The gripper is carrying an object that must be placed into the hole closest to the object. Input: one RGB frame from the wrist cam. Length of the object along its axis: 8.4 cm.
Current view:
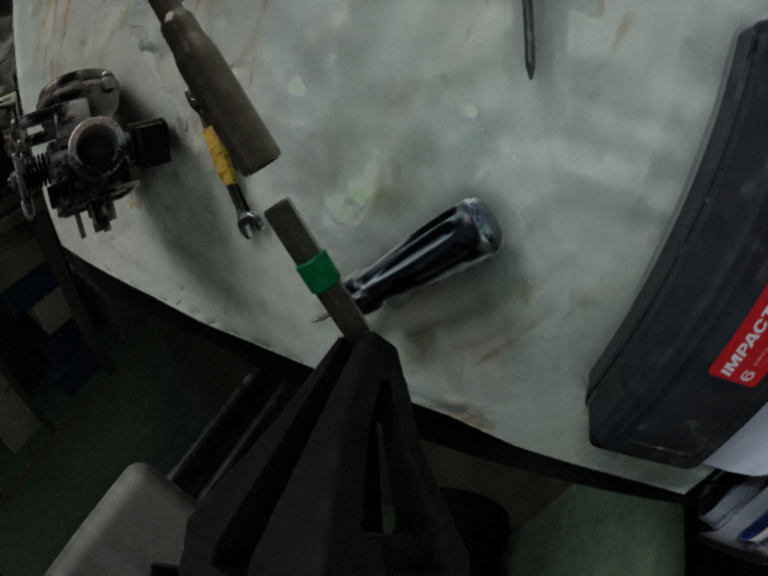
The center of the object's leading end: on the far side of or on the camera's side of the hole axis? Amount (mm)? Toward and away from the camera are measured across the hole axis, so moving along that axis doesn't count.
Unclear from this view: probably between 0.0 mm and 16.0 mm to the far side. A closer look or another angle would help.
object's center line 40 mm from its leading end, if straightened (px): (348, 313)

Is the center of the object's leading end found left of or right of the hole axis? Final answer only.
left

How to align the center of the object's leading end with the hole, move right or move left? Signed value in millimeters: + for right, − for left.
2.8
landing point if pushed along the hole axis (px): (255, 172)
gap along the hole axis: 10.8 mm
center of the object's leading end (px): (275, 204)
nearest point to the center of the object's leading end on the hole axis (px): (284, 198)
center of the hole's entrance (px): (263, 165)
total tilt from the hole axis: 0.9 deg
